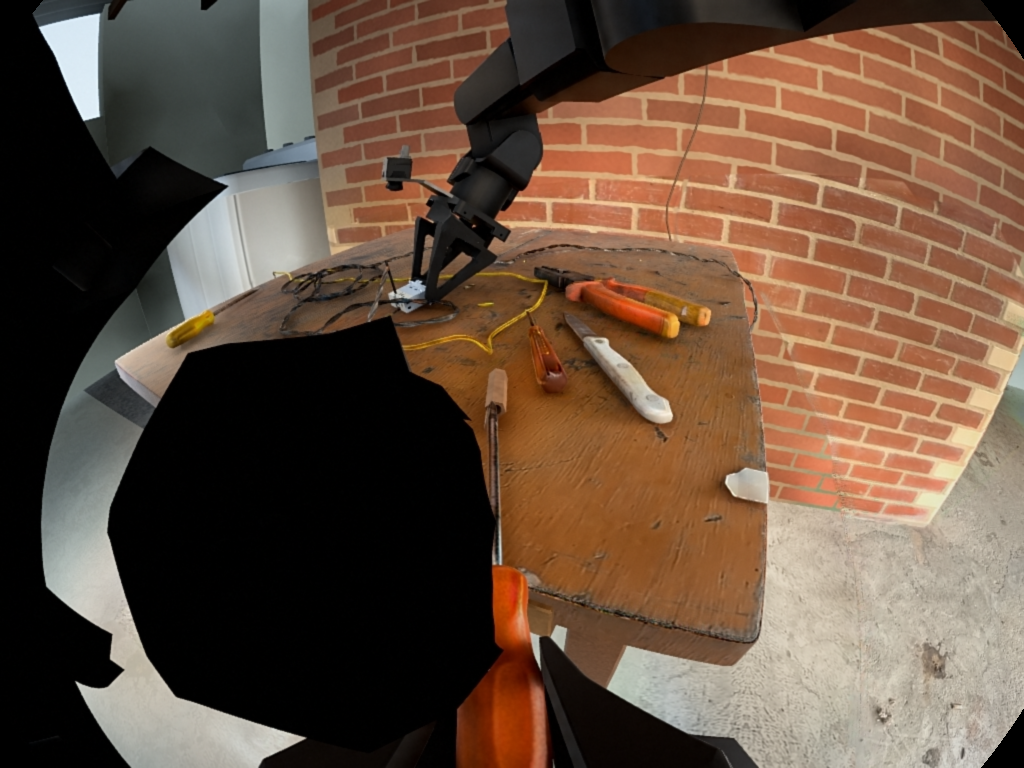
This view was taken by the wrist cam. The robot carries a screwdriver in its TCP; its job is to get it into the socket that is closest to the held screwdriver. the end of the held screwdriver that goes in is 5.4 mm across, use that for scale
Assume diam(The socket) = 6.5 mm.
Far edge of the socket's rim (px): (495, 414)
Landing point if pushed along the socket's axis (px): (492, 398)
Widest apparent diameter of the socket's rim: 12 px
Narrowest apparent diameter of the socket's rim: 10 px
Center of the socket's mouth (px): (495, 409)

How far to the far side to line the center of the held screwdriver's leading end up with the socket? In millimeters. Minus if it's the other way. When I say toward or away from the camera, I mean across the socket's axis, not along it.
7
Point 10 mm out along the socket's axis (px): (494, 420)

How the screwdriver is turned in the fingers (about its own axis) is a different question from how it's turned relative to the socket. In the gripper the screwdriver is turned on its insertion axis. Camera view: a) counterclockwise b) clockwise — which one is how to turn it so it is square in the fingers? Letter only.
a

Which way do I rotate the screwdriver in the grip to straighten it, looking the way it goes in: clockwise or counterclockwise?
counterclockwise

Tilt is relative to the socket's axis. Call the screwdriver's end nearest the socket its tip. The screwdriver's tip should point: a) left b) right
b

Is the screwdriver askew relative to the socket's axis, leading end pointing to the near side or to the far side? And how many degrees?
1° to the near side

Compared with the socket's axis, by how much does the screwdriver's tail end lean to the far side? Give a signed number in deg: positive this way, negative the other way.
1
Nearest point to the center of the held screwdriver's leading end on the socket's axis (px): (495, 413)
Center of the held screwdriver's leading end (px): (491, 401)
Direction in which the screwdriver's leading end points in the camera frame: [-0.05, -0.53, 0.84]
